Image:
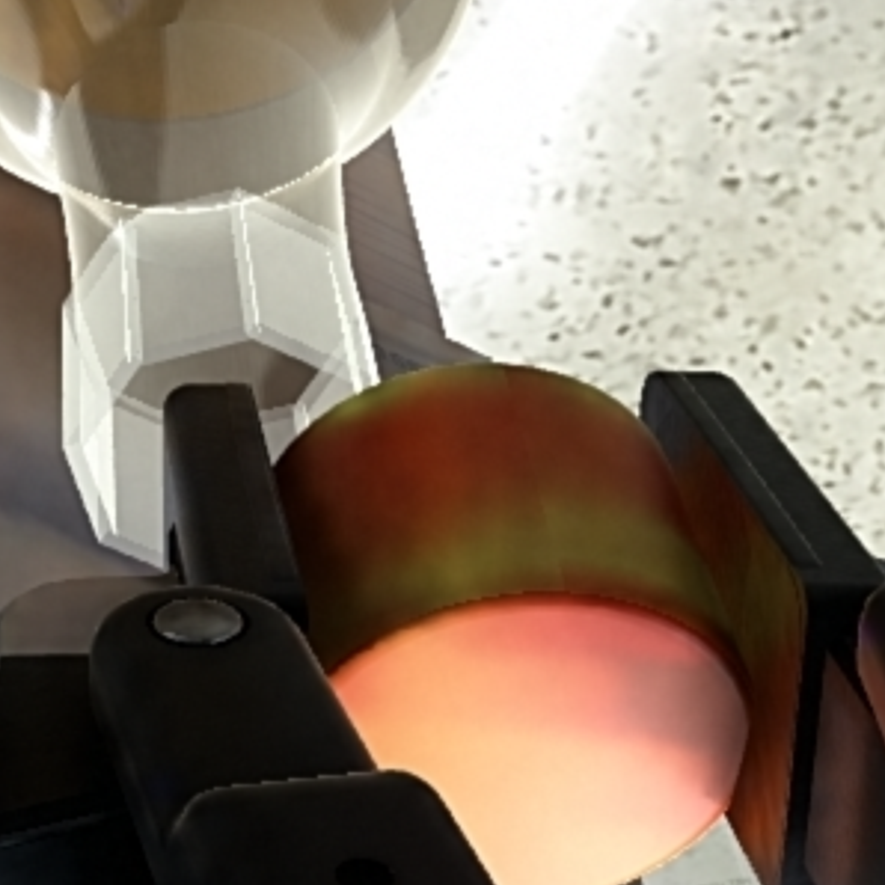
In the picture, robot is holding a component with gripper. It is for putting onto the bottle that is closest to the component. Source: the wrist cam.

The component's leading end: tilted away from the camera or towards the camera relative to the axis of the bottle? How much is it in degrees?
Towards, 4°

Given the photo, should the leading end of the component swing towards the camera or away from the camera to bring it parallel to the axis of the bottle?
Away

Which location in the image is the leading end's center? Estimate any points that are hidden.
[460, 517]

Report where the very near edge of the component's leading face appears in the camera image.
[438, 358]

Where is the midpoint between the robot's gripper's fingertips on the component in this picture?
[440, 492]

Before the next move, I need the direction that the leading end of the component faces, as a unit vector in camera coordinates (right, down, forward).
[-0.02, -0.57, 0.82]

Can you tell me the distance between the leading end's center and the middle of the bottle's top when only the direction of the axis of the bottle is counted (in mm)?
8.6 mm

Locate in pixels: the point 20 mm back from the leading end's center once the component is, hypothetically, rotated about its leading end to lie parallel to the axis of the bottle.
[508, 718]
